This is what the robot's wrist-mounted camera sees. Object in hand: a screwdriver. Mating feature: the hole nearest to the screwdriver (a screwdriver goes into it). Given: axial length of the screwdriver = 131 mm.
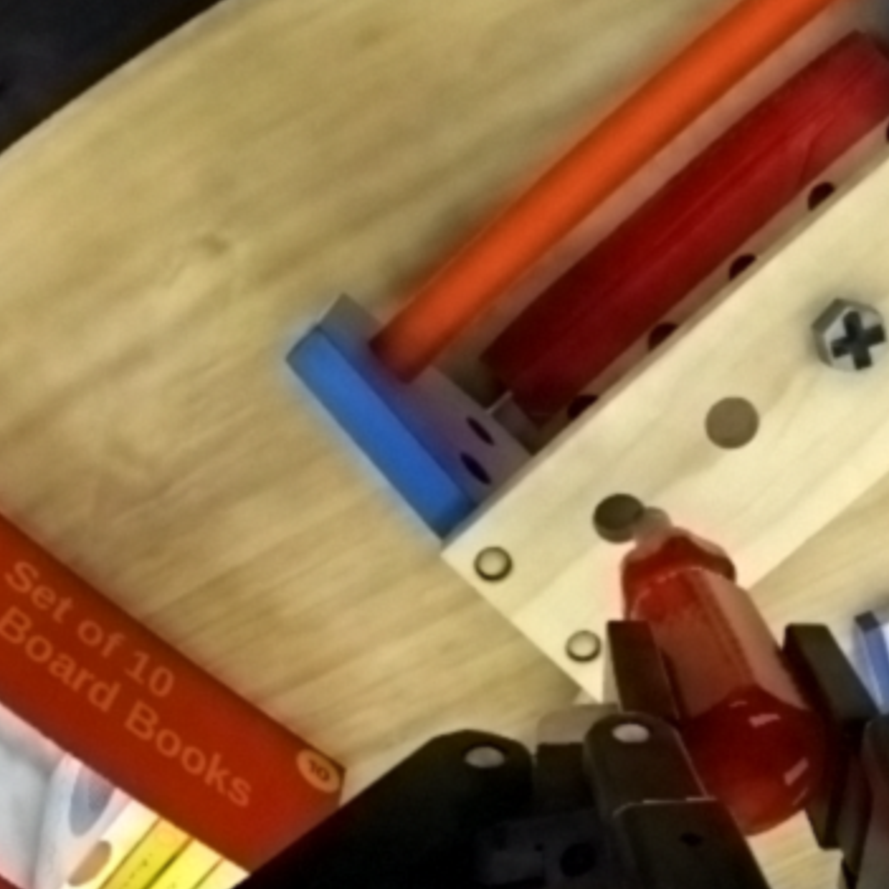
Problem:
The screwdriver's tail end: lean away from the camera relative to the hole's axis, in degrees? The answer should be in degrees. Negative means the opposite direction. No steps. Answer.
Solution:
-6
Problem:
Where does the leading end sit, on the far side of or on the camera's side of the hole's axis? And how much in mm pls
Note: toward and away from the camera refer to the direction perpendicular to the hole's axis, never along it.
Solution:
6 mm to the camera's side
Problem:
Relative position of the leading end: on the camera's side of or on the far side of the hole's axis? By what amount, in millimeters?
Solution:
6 mm to the camera's side
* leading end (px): (645, 513)
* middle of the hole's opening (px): (620, 518)
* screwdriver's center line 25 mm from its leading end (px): (657, 543)
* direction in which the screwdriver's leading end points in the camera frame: [-0.04, -0.31, 0.95]
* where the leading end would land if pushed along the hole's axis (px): (637, 490)
